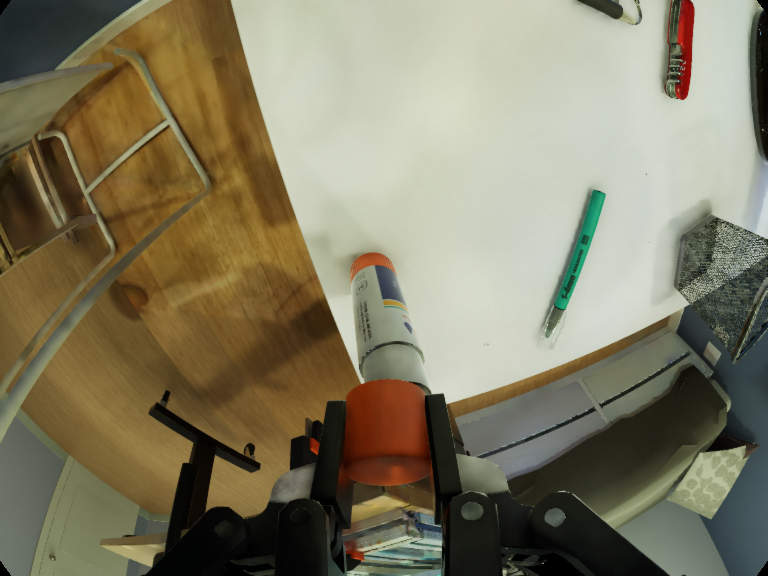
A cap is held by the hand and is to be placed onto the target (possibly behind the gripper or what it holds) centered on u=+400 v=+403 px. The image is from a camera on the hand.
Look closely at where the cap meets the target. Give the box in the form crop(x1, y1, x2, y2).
crop(300, 290, 500, 490)
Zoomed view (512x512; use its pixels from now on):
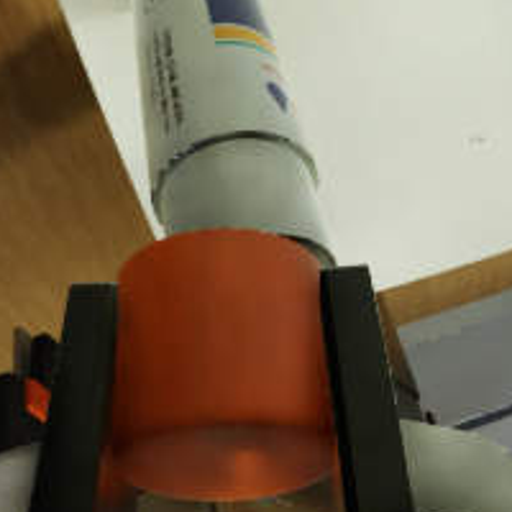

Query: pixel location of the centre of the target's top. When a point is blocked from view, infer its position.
(256, 289)

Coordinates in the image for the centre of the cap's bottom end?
(221, 289)

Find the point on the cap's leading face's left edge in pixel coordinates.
(117, 297)

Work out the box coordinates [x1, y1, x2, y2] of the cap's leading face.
[115, 226, 325, 340]

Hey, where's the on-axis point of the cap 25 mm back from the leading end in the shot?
(228, 465)

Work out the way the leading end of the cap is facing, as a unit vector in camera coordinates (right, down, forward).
[-0.03, -0.59, 0.80]

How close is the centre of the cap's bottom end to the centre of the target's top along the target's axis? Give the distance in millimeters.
5.3 mm

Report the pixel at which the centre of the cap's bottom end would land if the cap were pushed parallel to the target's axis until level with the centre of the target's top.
(215, 258)

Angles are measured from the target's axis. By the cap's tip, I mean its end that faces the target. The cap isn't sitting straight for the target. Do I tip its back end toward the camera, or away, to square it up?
Toward

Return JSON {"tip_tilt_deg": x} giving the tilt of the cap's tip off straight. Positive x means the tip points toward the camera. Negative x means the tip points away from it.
{"tip_tilt_deg": 4}

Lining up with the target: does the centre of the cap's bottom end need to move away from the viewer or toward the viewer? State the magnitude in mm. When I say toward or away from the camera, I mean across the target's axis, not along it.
away, 8.6 mm

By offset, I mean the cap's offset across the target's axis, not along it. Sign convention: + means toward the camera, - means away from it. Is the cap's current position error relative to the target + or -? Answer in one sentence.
The error is +.

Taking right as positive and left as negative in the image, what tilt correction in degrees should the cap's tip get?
-7°

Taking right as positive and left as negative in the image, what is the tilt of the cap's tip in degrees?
7°
